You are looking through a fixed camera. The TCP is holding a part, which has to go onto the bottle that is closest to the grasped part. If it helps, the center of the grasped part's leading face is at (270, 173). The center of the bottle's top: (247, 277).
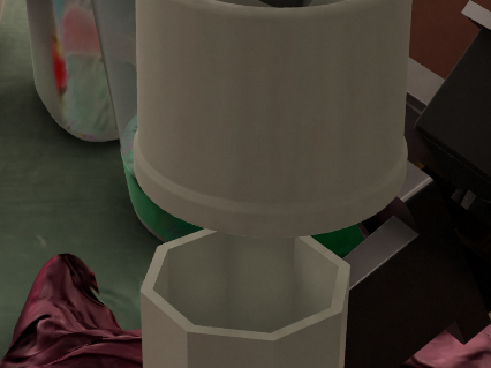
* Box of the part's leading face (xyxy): [134, 110, 404, 247]
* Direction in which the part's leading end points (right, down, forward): [-0.03, 0.82, 0.58]
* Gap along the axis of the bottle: 13.7 mm
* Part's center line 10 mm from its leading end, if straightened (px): (272, 95)
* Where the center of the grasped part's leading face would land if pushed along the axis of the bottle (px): (267, 272)
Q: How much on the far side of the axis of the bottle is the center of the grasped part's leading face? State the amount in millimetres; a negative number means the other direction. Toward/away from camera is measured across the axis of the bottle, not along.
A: 1.2
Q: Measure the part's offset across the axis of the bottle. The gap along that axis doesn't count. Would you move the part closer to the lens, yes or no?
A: Yes
